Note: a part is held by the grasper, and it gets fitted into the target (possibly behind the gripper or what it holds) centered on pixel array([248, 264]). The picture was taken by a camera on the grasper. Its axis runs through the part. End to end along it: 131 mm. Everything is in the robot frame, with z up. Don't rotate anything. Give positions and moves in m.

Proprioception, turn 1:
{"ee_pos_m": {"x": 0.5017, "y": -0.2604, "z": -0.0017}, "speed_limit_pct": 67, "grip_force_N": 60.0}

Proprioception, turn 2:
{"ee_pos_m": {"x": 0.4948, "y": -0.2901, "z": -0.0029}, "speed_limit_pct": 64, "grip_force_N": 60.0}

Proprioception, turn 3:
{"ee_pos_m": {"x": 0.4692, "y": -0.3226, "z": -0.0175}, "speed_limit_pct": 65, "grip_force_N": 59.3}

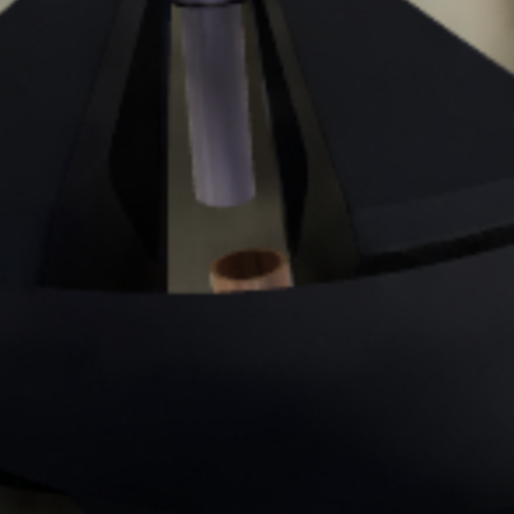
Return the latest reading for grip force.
59.3 N
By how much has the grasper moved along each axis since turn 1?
{"x": -0.0325, "y": -0.0622, "z": -0.0158}
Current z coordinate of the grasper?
-0.0175
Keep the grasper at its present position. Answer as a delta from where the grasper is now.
{"x": 0.0000, "y": 0.0000, "z": 0.0000}
